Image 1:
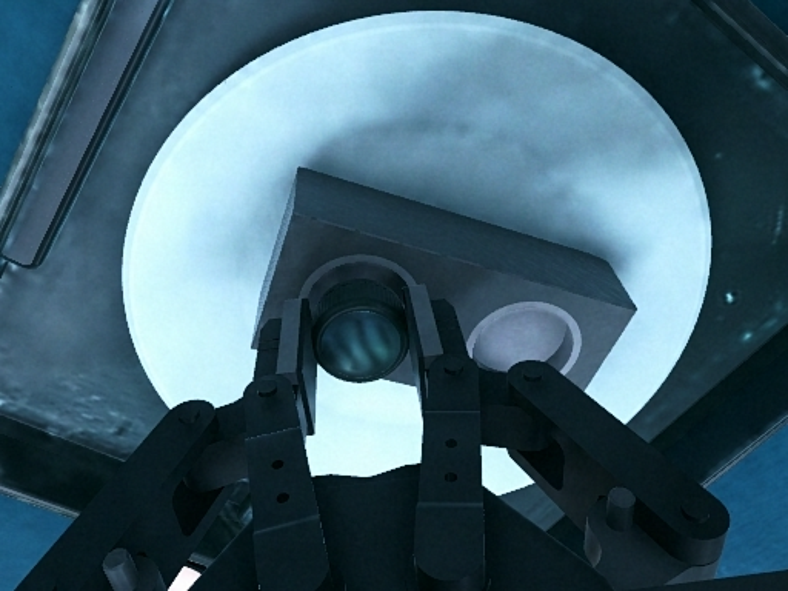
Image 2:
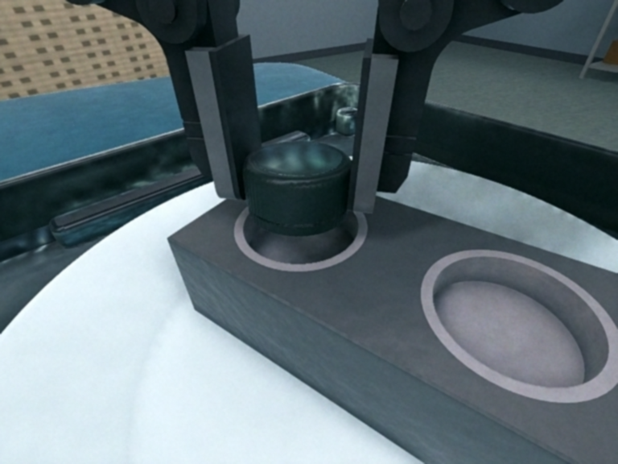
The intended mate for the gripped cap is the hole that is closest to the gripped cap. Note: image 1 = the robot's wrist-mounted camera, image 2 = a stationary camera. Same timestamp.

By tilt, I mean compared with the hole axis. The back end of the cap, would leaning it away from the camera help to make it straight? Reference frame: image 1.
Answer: Yes
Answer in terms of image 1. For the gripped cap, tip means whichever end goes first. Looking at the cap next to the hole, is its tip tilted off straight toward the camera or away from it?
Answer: Its tip is tilted off away from the camera.
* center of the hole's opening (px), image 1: (360, 308)
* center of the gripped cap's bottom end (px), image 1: (359, 318)
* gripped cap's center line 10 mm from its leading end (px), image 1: (360, 335)
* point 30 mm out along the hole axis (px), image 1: (362, 368)
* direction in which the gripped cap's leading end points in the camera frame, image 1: [-0.08, -0.48, 0.88]
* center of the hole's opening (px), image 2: (300, 223)
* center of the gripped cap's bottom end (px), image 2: (298, 208)
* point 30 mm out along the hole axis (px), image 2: (296, 125)
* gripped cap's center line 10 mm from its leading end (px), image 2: (298, 176)
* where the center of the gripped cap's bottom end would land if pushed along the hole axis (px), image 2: (299, 223)
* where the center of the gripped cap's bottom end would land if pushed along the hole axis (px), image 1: (358, 308)
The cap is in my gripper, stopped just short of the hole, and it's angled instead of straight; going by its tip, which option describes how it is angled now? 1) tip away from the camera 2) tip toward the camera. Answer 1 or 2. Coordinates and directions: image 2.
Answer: 2
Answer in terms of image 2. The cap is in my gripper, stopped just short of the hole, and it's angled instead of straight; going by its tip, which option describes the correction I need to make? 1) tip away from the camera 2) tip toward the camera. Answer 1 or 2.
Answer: 1
